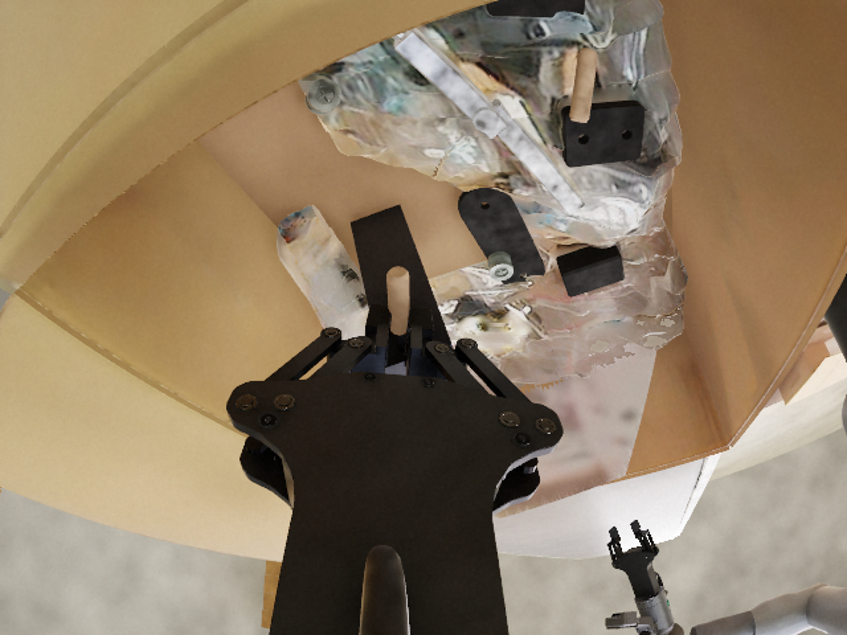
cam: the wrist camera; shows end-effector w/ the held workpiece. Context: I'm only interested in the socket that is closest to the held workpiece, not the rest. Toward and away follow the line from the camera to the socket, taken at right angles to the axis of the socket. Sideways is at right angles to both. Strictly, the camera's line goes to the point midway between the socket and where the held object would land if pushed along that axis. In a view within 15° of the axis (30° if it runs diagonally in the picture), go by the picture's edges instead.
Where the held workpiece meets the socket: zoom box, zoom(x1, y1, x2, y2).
zoom(330, 250, 470, 390)
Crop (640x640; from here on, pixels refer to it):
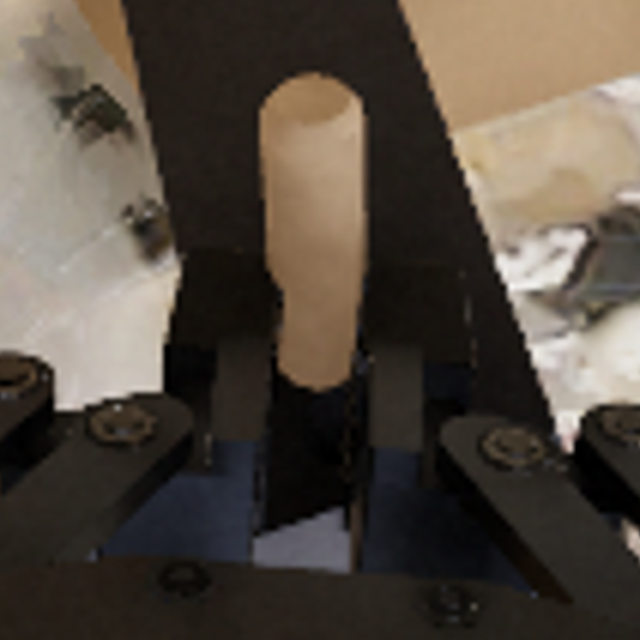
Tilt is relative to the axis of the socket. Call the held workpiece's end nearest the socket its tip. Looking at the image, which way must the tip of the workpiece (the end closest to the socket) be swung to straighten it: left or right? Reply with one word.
right
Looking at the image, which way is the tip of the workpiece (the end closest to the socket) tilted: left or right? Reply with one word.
left
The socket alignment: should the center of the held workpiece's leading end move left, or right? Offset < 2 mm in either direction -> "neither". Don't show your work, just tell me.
neither
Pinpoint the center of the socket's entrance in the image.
[346, 423]
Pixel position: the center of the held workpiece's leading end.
[319, 363]
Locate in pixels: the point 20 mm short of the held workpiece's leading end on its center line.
[314, 195]
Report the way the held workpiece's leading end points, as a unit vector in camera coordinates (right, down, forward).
[-0.02, 0.69, 0.72]
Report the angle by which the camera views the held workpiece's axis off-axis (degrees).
42
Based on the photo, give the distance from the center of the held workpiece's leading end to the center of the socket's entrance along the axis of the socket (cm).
0.9
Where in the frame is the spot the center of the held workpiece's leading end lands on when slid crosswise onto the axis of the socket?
[319, 368]
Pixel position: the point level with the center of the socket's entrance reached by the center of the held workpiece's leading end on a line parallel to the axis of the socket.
[346, 419]
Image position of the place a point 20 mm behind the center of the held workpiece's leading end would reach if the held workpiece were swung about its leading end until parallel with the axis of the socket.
[250, 222]
